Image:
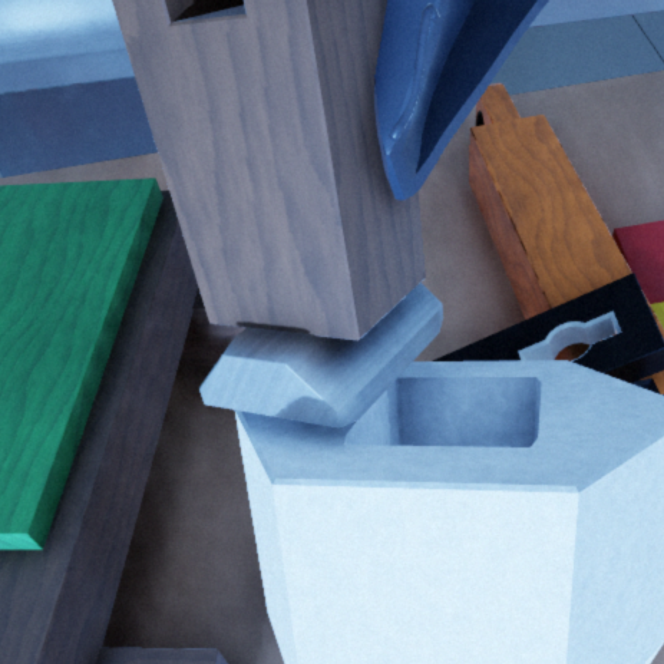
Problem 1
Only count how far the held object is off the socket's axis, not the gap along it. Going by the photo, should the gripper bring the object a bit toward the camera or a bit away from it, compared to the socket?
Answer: A bit toward the camera, 5.7 mm.
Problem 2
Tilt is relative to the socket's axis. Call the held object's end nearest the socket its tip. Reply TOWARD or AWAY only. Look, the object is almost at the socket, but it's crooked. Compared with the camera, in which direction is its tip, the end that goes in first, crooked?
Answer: AWAY
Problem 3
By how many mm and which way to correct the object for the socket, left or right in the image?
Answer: 19.0 mm right
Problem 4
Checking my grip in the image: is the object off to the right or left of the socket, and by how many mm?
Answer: Left, 19.0 mm
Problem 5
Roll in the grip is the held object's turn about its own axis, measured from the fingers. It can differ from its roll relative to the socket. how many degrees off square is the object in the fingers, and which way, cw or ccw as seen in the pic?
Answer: 13° cw
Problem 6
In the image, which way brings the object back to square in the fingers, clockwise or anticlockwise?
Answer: anticlockwise
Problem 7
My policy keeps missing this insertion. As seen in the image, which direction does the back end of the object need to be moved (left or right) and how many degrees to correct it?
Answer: Right, 4 degrees
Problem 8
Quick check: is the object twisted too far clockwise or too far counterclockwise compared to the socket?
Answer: clockwise
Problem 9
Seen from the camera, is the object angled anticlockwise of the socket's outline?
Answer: No
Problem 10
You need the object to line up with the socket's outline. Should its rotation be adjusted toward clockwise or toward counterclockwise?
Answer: It should be adjusted toward counterclockwise.
